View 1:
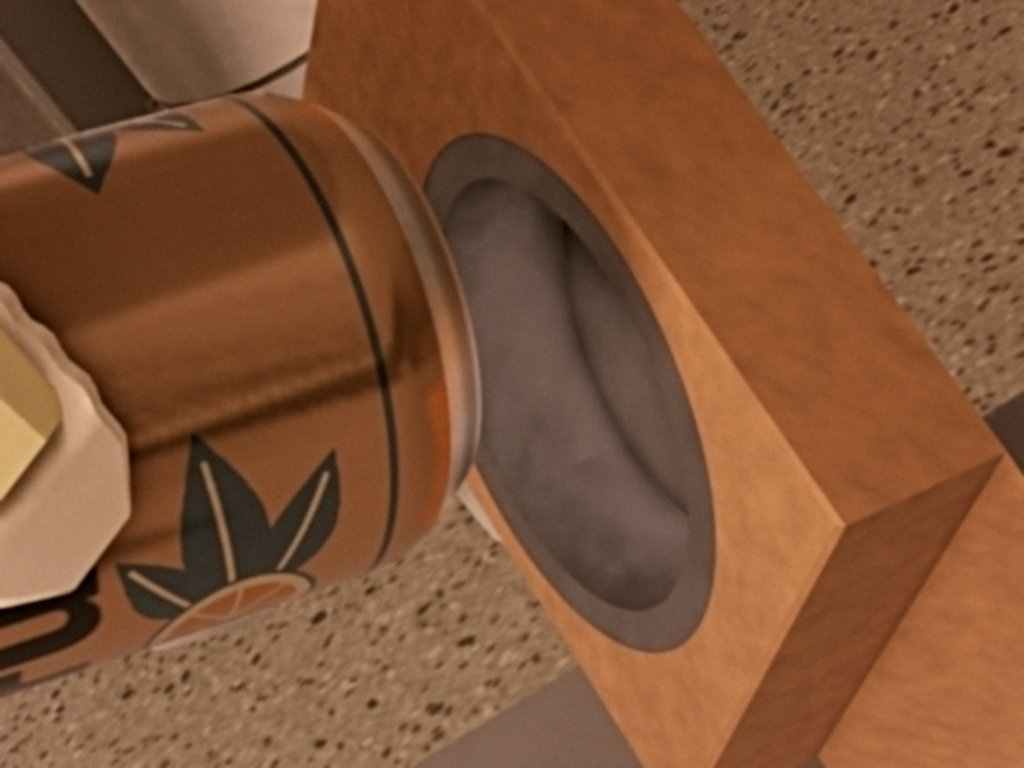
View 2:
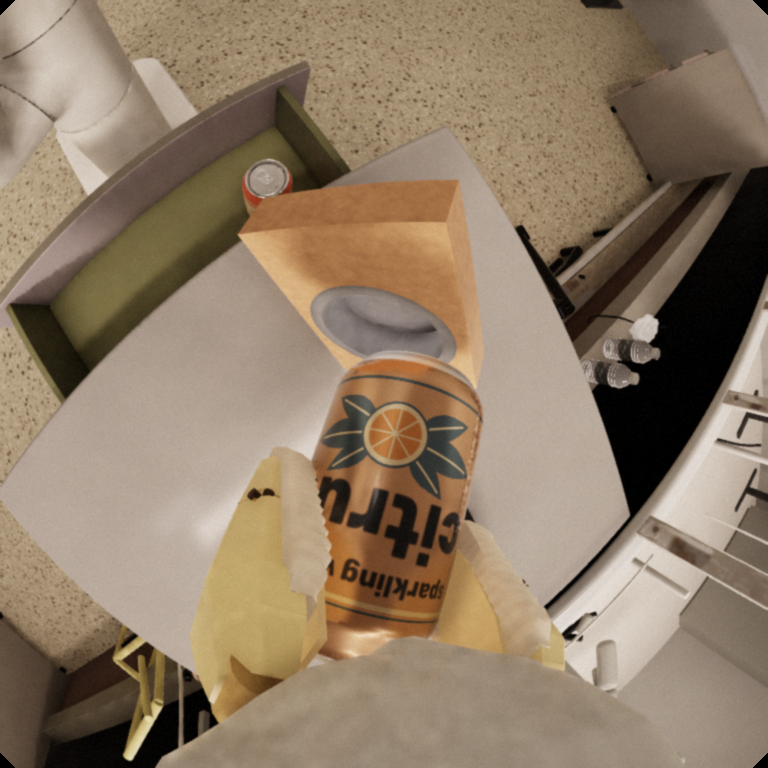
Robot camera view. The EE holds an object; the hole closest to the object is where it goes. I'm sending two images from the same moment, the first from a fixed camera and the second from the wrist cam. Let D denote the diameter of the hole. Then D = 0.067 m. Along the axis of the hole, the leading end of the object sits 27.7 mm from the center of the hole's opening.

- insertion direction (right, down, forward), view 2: [0.29, -0.89, 0.35]
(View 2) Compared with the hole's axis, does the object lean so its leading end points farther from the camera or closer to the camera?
farther
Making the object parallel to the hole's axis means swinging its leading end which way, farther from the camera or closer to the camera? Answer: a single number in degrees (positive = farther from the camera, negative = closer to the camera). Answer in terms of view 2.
-4
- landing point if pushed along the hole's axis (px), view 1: (564, 239)
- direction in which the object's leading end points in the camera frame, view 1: [0.87, -0.28, 0.41]
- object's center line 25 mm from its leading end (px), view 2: (402, 434)
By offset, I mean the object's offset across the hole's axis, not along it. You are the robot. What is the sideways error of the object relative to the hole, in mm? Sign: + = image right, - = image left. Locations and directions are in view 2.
+23.3 mm
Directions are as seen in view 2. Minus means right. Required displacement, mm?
23.3 mm
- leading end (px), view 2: (416, 382)
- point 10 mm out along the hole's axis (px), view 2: (375, 350)
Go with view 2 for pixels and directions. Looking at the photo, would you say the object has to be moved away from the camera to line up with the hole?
Yes
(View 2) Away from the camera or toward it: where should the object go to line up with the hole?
Away from it
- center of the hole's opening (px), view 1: (556, 396)
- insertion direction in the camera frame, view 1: [0.85, -0.35, 0.39]
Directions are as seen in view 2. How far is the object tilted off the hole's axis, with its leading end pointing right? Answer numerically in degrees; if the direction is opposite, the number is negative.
-1
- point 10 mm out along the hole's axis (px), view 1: (498, 421)
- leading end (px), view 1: (389, 308)
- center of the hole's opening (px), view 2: (381, 334)
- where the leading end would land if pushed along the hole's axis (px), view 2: (431, 331)
